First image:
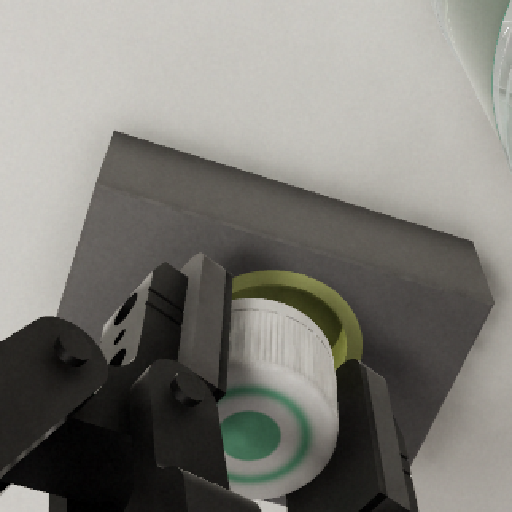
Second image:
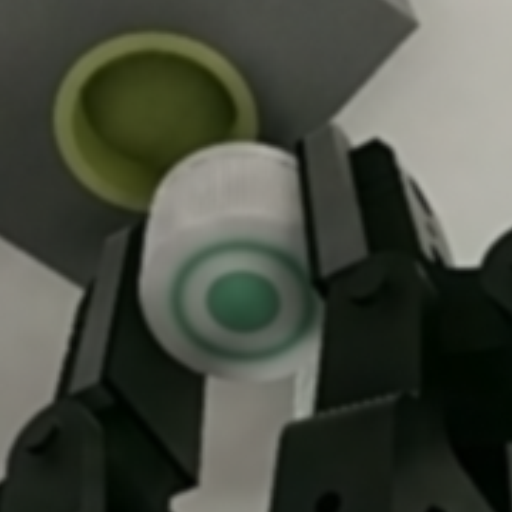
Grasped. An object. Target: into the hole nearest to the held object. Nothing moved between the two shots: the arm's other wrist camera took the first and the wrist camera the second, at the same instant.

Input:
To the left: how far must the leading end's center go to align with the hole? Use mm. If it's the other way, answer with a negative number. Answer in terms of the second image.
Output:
+16.5
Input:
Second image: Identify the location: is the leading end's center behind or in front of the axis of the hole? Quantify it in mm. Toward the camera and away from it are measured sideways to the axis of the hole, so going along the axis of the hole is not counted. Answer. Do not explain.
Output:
0.3 mm behind
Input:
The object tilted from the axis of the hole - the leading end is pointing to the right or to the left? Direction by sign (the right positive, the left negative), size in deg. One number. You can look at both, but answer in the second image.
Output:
0
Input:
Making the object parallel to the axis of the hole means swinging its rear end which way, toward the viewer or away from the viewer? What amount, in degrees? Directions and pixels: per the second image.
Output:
1° away
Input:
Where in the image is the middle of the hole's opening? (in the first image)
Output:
(272, 348)
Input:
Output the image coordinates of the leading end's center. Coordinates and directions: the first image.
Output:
(252, 365)
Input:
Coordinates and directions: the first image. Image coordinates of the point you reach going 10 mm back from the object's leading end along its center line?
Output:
(250, 400)
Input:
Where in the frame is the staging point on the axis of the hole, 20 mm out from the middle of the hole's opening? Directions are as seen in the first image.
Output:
(272, 406)
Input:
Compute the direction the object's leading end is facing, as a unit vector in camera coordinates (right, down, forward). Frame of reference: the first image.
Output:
[0.00, -0.45, 0.89]
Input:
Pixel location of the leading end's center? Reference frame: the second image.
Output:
(242, 223)
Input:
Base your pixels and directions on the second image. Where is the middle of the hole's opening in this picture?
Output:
(154, 126)
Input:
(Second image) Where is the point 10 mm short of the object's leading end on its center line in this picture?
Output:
(242, 261)
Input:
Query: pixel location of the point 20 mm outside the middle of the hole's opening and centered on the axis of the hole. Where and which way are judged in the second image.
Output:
(146, 183)
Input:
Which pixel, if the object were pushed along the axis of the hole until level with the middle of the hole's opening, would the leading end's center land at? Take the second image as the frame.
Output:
(241, 134)
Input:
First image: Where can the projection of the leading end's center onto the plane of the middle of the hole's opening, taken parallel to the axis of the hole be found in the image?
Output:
(254, 284)
